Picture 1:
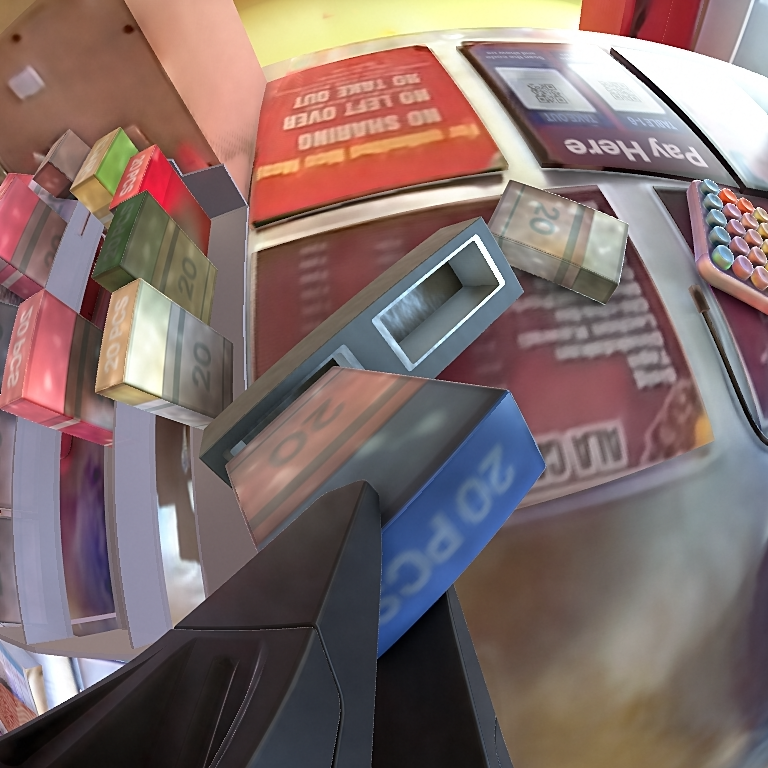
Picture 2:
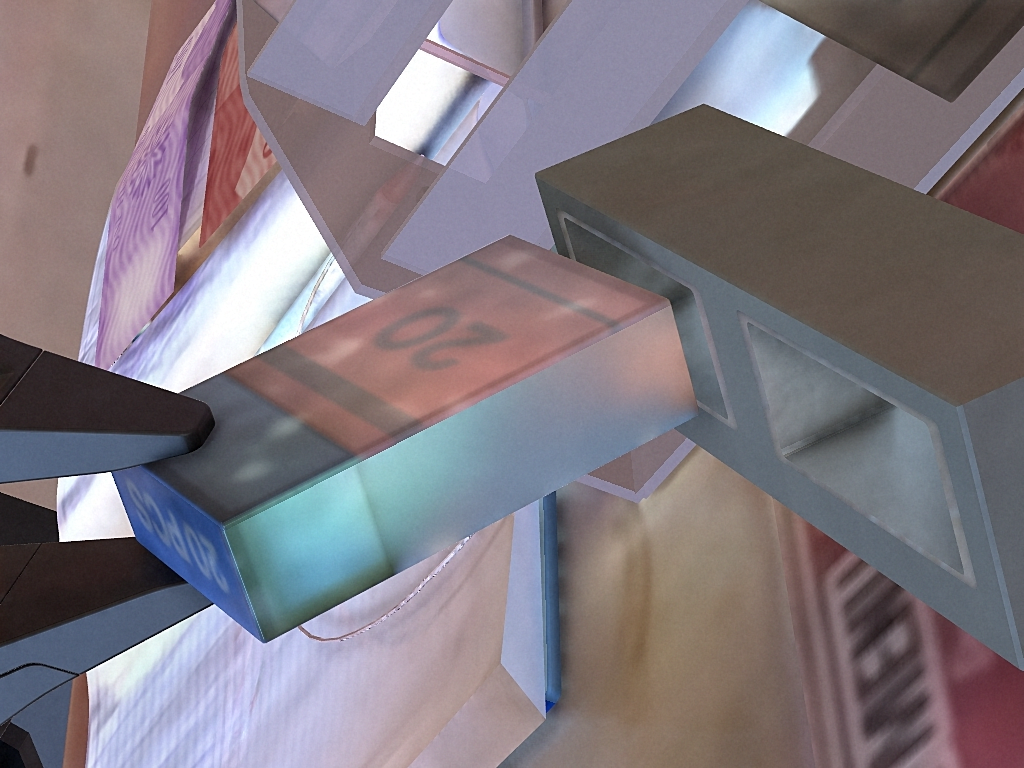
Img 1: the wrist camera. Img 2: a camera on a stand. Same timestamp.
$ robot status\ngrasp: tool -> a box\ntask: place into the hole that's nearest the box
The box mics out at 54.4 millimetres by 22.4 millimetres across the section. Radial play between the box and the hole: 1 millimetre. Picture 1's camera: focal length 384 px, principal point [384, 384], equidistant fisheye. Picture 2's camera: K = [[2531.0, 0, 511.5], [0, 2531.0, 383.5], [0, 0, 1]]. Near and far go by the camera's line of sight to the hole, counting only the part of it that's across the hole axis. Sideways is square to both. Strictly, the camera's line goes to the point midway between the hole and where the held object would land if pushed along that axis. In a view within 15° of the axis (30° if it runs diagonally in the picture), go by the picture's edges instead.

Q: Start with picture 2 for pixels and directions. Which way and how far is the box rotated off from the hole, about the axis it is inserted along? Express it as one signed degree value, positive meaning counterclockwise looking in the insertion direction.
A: -2°
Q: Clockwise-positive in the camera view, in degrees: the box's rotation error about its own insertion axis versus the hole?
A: 2°
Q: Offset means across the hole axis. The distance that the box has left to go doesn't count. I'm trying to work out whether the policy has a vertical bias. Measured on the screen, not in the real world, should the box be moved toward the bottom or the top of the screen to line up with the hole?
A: Bottom
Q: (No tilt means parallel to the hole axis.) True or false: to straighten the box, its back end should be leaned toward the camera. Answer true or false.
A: false
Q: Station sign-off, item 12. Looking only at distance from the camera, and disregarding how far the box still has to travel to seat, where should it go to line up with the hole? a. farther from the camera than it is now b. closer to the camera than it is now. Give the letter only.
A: b
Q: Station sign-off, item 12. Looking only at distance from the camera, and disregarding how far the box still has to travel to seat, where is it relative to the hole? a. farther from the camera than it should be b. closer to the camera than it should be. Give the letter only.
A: a
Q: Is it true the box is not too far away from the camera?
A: No
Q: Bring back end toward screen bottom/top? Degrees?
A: Toward screen top, 3°
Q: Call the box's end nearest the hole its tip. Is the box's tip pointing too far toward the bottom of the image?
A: No
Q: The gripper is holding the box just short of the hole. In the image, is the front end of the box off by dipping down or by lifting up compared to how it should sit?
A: up
